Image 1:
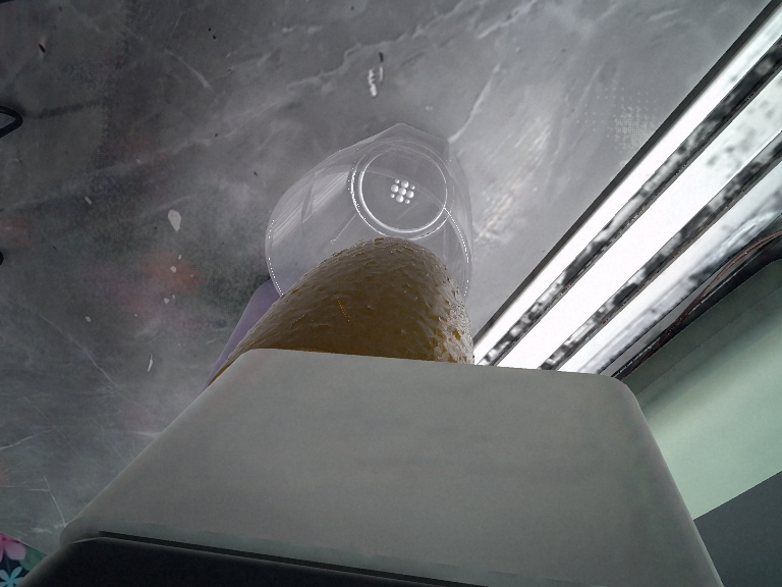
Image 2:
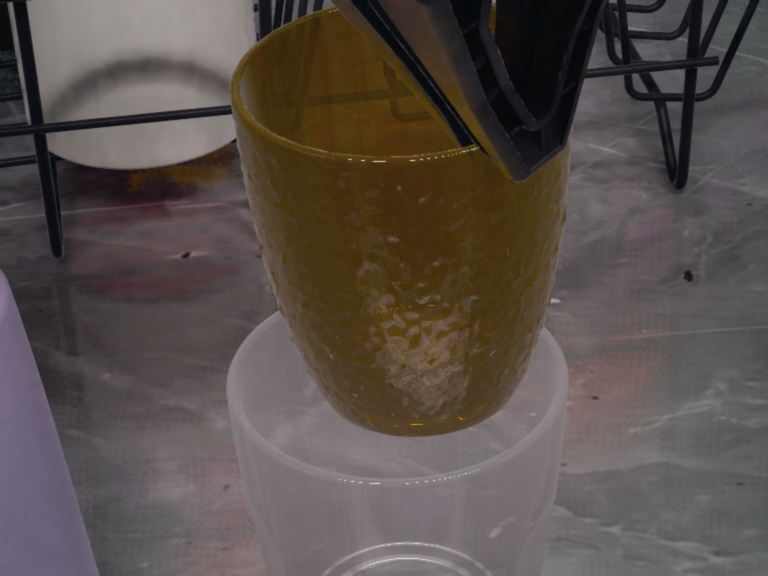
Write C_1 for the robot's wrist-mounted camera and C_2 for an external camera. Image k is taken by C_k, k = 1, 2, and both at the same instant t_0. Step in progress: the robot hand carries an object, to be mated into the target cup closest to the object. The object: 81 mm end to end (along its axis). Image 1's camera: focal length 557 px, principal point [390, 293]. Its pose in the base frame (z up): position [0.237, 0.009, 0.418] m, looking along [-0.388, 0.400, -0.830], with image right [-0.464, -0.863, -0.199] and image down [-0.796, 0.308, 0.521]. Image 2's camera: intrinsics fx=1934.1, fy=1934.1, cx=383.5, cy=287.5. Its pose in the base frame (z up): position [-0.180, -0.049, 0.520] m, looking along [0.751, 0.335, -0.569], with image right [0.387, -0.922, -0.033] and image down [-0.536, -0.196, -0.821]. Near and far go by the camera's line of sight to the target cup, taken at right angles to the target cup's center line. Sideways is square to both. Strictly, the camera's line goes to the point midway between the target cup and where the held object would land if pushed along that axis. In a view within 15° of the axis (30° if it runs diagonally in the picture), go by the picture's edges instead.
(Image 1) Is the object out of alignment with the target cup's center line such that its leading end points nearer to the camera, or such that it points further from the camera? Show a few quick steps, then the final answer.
If it were straight, the object would be seen about 34° from end-on
It's seen about 35° from end-on
Its back end leans 35 - 34 = 1° further from the camera, so its leading end points nearer to the camera
So: nearer
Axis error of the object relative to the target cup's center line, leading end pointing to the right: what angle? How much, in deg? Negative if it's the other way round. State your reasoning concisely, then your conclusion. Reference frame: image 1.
Leading end at [394, 291]
30 mm back along its center line: [375, 340]
If it were straight, that would be at [377, 338]
The difference has a component of 0.6 px to the left
At about 2.99 px/mm, that's 0.6 / 2.99 = 0.2 mm
Its back end leans asin(0.2 / 30) = 0° that way
So: 0
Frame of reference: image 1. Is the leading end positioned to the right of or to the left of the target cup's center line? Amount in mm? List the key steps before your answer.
Leading end at [394, 291], target cup at [364, 267]
Gap along the axis ≈ 9.3 mm
Pushed straight in, it lands at [399, 279]
Its miss has a component of 36.0 px to the right
Scale that way ≈ 2.55 px/mm
Offset = 36.0 / 2.55 = 14.1 mm
So: right, 14.1 mm
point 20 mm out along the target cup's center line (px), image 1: [351, 294]
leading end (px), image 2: [420, 374]
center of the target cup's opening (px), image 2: [397, 373]
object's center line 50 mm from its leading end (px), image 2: [408, 195]
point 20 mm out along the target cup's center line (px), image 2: [394, 306]
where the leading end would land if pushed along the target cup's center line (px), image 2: [421, 405]
